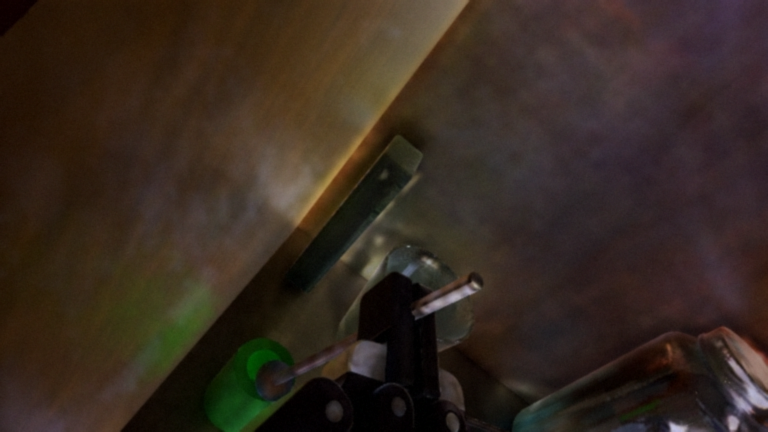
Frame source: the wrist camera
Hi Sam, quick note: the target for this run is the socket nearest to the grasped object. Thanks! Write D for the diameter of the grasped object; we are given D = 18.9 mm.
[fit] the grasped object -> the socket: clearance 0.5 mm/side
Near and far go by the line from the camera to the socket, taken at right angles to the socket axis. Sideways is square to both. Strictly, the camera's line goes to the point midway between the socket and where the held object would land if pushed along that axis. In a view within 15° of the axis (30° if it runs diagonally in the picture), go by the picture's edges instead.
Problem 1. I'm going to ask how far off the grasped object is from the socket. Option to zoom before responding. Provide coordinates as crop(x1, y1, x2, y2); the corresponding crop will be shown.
crop(210, 262, 380, 432)
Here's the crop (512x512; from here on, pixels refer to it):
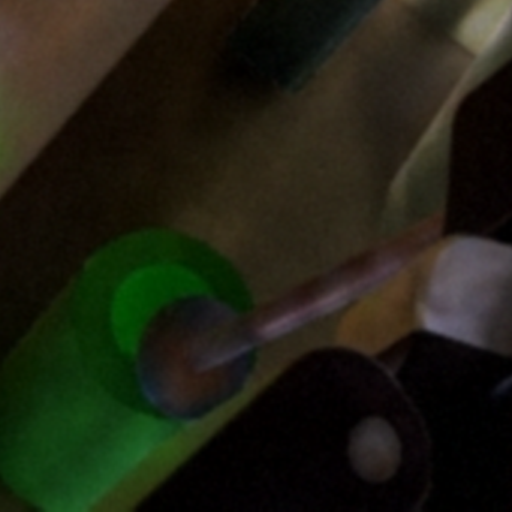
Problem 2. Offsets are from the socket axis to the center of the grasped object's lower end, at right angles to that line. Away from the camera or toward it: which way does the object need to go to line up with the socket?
away
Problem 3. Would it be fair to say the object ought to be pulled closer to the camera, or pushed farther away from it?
pushed
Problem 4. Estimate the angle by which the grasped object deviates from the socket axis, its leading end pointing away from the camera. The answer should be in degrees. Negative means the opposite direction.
10.9
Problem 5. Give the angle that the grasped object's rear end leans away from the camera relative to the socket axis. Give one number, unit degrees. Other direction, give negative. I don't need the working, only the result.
-10.9
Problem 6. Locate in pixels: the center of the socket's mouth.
(169, 320)
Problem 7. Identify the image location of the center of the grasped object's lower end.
(192, 357)
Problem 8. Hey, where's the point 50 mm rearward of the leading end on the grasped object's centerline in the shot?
(343, 282)
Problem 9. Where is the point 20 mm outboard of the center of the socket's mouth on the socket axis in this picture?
(224, 263)
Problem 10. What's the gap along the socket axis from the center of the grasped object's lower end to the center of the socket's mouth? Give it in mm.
4 mm
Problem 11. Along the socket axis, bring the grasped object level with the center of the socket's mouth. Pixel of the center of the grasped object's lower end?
(180, 369)
